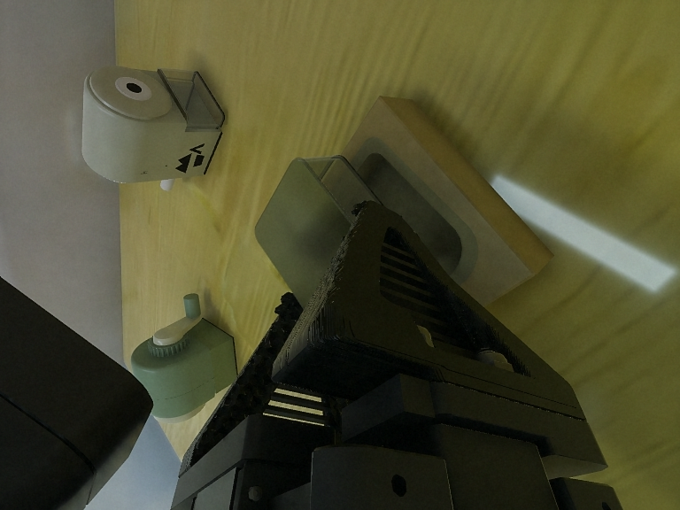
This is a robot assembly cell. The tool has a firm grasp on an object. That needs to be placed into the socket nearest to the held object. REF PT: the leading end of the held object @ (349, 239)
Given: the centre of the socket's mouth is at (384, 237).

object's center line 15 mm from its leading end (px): (326, 248)
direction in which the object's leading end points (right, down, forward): [0.64, -0.26, 0.72]
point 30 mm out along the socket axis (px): (339, 254)
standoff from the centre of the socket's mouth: 12.2 mm
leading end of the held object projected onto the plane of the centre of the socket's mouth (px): (366, 234)
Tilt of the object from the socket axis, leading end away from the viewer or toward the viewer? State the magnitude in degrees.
1° away
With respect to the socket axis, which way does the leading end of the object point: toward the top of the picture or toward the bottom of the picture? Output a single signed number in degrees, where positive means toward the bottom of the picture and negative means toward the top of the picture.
-1
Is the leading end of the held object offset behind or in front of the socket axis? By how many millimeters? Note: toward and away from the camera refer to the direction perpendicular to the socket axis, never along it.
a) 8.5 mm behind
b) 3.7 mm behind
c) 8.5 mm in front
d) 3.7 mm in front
a
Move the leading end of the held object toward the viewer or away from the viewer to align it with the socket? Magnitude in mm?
8.5 mm toward
